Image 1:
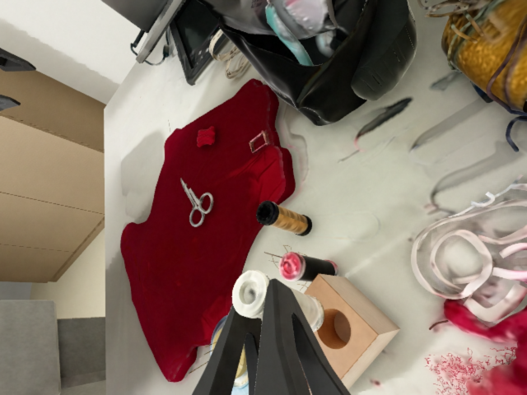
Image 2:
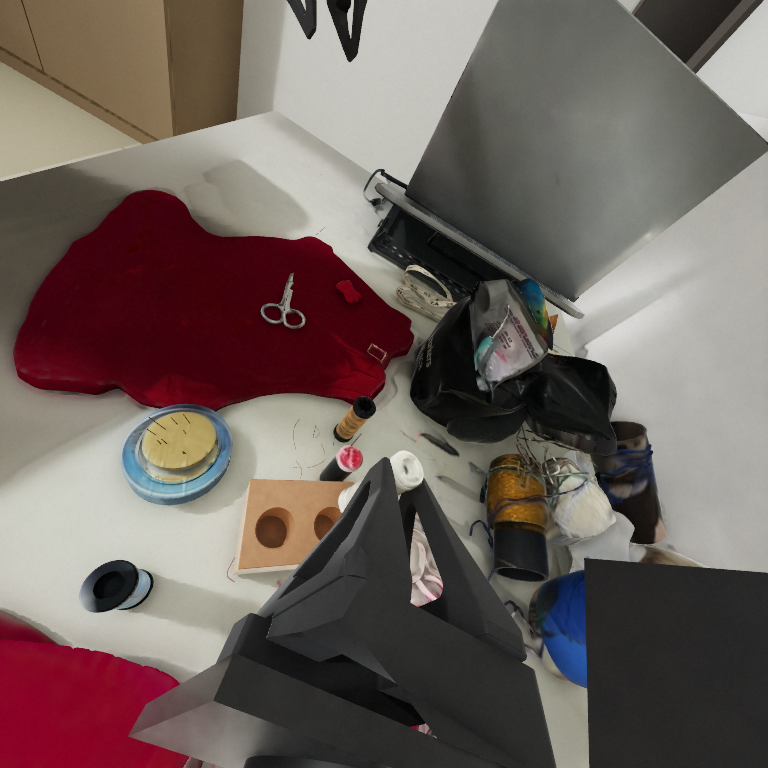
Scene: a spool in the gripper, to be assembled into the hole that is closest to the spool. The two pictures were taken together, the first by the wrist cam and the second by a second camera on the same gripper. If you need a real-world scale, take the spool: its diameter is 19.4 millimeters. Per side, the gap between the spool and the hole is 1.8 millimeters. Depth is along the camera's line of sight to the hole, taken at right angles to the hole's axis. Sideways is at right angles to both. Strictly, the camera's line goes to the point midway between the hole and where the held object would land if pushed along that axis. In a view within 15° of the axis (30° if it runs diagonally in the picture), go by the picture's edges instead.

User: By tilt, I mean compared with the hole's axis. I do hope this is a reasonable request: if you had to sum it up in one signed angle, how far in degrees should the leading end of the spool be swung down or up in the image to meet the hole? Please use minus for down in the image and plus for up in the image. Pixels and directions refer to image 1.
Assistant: +10°
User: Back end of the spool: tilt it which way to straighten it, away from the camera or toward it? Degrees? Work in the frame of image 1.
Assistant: Away from the camera, 6°
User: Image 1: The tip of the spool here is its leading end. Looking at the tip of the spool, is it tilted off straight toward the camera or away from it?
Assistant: Away
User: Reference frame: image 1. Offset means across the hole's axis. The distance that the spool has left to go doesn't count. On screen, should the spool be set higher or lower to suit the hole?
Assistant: lower
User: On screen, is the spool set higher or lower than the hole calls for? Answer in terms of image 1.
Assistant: higher
